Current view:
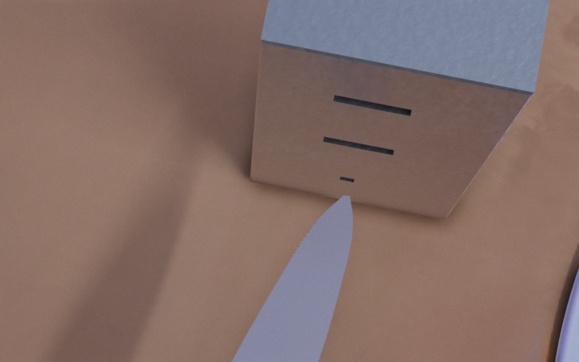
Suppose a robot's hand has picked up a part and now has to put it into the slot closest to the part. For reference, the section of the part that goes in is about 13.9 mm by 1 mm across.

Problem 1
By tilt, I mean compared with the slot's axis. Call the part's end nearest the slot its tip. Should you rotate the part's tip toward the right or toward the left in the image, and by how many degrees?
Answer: Toward the left, 11.9°
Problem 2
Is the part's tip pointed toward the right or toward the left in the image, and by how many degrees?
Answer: Toward the right, 11.9°
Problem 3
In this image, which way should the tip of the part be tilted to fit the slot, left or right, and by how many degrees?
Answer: Left, 11.9 degrees
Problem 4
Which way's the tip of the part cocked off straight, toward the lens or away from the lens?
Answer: Away
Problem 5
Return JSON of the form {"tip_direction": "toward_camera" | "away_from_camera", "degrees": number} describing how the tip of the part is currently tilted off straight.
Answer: {"tip_direction": "away_from_camera", "degrees": 3.2}
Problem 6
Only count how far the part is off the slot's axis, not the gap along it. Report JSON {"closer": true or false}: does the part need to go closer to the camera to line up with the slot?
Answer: {"closer": false}
